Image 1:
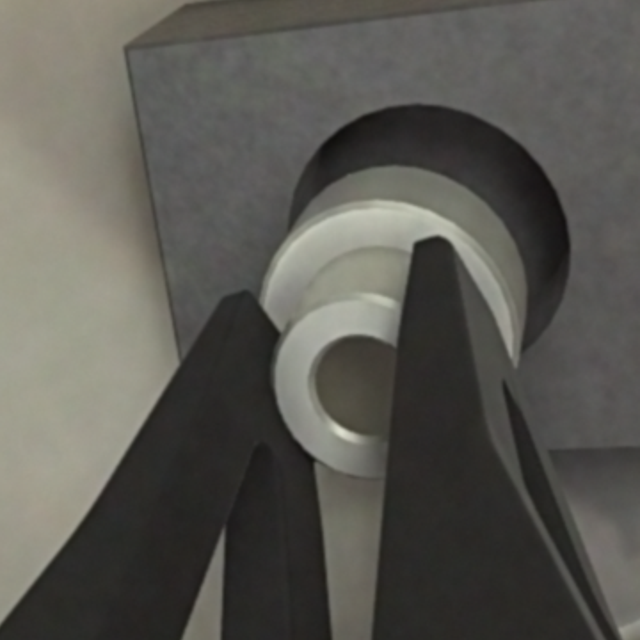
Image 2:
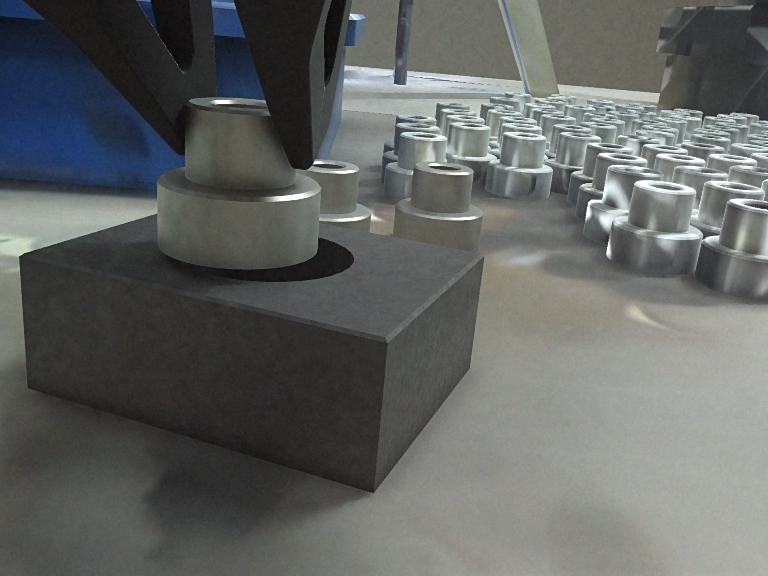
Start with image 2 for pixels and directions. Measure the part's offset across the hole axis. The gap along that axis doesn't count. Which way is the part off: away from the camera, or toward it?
toward
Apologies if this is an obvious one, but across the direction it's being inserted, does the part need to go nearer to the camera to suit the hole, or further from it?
further
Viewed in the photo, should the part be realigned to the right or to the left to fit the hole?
Right
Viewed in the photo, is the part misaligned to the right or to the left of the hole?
Left
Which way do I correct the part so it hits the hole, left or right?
right
